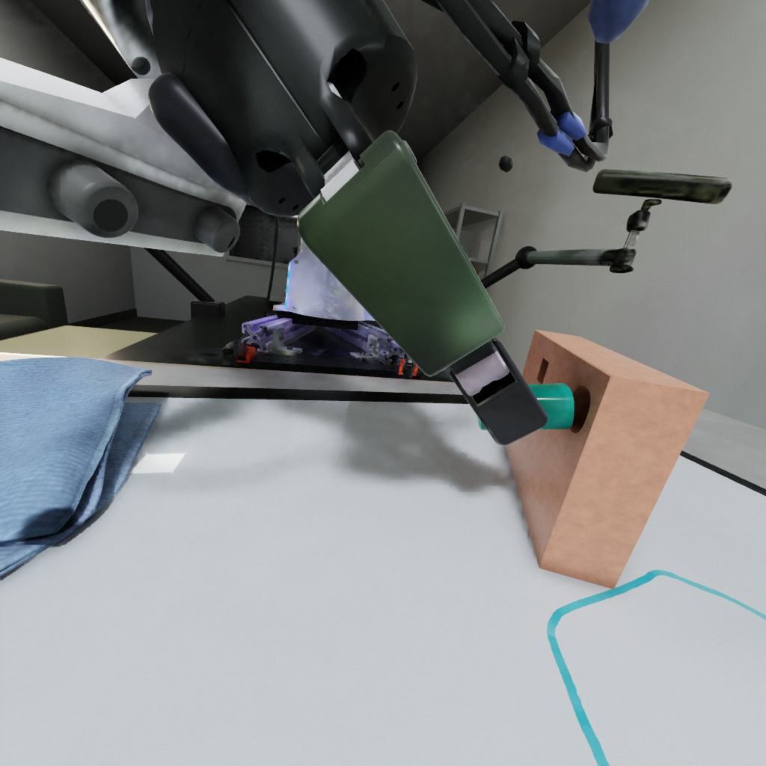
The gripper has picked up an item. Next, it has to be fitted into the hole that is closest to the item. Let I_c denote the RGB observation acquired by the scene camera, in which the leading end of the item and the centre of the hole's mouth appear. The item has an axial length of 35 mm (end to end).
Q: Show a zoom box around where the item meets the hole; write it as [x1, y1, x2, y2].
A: [520, 360, 620, 460]
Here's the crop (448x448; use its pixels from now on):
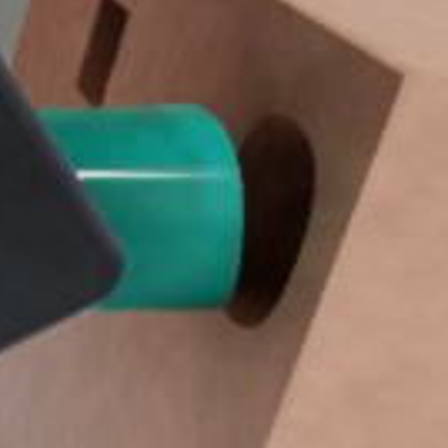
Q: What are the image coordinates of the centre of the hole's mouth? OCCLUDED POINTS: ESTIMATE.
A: (259, 219)
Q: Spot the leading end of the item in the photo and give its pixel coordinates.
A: (205, 206)
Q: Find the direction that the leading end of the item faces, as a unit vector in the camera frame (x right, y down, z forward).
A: [0.98, -0.04, -0.19]
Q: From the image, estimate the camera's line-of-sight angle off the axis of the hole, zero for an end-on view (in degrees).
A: 69°
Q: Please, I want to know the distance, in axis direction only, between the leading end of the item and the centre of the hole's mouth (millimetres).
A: 3.9 mm
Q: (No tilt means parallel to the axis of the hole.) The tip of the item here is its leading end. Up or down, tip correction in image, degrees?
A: Down 13°
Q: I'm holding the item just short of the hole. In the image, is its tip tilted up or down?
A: Up
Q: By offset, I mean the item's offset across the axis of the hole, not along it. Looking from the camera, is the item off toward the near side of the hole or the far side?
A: Far side
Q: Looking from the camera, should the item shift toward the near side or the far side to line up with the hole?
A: Near side
